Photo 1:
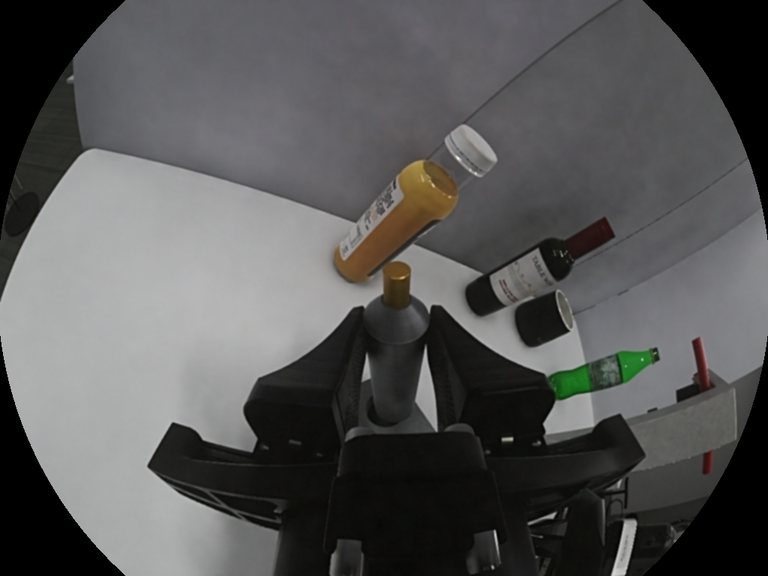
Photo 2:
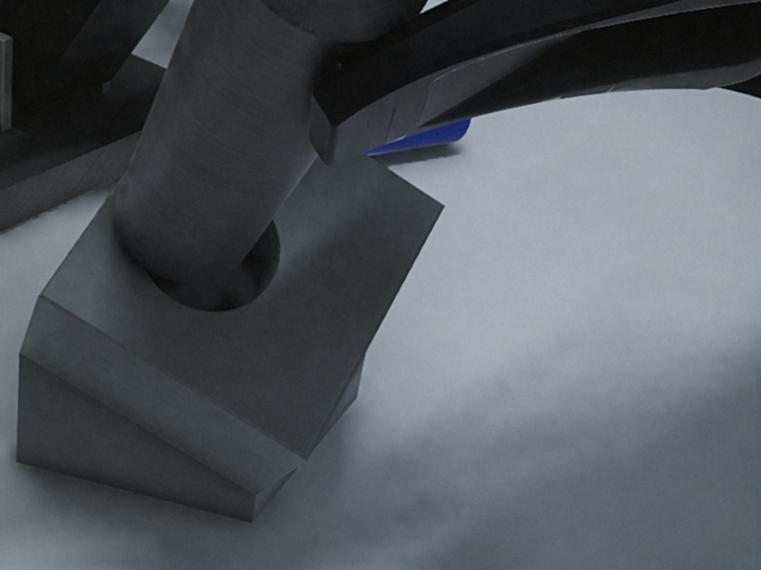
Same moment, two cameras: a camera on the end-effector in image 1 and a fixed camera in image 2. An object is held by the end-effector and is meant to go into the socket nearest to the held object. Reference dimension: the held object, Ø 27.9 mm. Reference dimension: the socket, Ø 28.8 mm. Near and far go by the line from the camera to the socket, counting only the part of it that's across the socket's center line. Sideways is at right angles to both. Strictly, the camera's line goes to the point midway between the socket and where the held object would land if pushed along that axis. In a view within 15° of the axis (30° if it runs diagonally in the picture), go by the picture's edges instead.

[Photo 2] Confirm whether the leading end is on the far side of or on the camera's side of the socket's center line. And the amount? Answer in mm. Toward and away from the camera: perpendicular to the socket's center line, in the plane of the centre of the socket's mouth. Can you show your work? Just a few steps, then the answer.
Photo 2: leading end at (185, 218), socket at (210, 242)
Photo 1: leading end at (394, 405), socket at (385, 408)
Let g be the gap along the axis, d the offset away from photo 2's camera, and s the offset to the right in photo 2
s ≈ -6.6 mm
In photo 2 it looks 1.5 mm out along the axis: 0.41 g + 0.91 d + 0.03 s = 1.5
In photo 1 it looks 2.0 mm out along the axis: 0.35 g - 0.83 d - 0.43 s = 2.0
Solving: g = 1.0 mm, d = 1.4 mm
Final answer: 1.4 mm to the far side

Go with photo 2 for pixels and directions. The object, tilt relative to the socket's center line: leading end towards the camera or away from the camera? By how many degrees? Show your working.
If it were straight, the object would be seen about 25° from end-on
It's seen about 24° from end-on
Its rear end leans 25 - 24 = 1° towards the camera, so its leading end points away from the camera
Final answer: 1° away
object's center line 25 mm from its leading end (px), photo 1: (394, 391)
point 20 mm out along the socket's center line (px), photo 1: (384, 398)
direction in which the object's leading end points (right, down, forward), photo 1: [0.02, 0.73, 0.68]
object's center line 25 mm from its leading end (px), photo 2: (212, 168)
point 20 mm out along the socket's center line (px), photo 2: (234, 205)
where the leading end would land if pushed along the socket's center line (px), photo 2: (184, 220)
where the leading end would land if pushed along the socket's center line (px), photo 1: (394, 405)

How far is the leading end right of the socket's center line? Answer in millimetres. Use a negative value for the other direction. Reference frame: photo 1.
6.4

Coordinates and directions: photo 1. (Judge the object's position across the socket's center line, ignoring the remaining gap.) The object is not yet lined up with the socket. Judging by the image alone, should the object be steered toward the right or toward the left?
Toward the left

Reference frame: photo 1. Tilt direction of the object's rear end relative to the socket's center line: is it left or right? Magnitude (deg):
0°
